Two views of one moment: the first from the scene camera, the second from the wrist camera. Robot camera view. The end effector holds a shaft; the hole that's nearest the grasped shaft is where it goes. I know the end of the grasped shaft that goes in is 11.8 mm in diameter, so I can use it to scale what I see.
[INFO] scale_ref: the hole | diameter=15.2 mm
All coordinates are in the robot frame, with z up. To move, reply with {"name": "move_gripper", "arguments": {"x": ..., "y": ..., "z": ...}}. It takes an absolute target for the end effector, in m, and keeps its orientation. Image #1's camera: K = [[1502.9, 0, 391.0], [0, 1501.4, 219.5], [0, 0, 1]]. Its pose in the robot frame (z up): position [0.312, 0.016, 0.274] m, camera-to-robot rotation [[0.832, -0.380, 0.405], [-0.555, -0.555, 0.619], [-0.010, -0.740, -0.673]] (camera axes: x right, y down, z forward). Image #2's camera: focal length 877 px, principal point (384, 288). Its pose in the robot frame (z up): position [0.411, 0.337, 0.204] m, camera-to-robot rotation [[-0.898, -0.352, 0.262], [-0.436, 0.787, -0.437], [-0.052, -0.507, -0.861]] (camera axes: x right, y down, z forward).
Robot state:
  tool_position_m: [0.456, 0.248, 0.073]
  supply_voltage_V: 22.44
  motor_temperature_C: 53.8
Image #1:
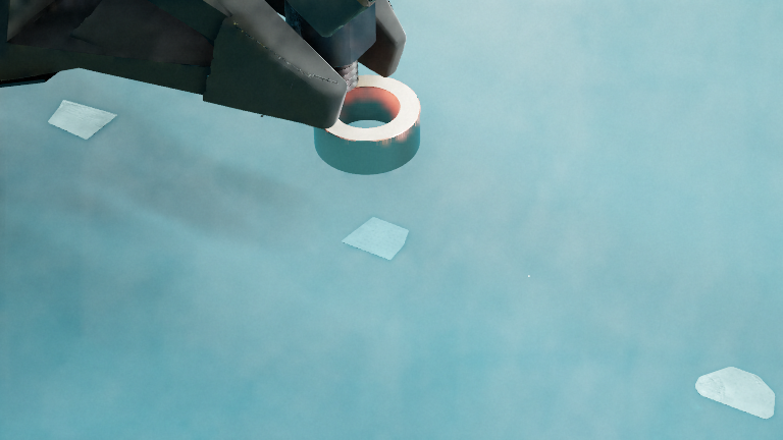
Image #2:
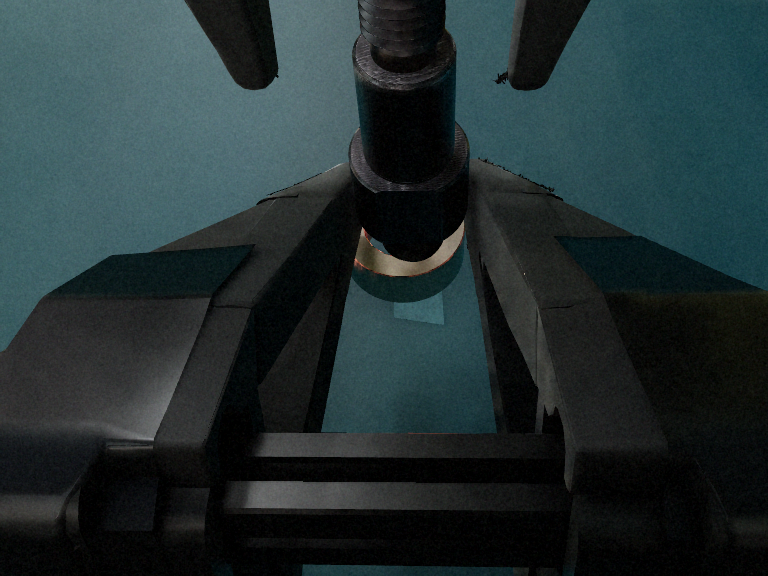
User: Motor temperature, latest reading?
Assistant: 53.8 C

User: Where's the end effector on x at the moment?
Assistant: 0.456

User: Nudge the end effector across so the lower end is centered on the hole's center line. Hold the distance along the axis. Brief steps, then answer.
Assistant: Now at [0.456, 0.248, 0.073]
Move by [0.005, -0.006, 0.000]
x: 0.456 + 0.005 = 0.461
y: 0.248 - 0.006 = 0.242
z: 0.073 + 0.000 = 0.073
Final answer: {"name": "move_gripper", "arguments": {"x": 0.461, "y": 0.242, "z": 0.073}}
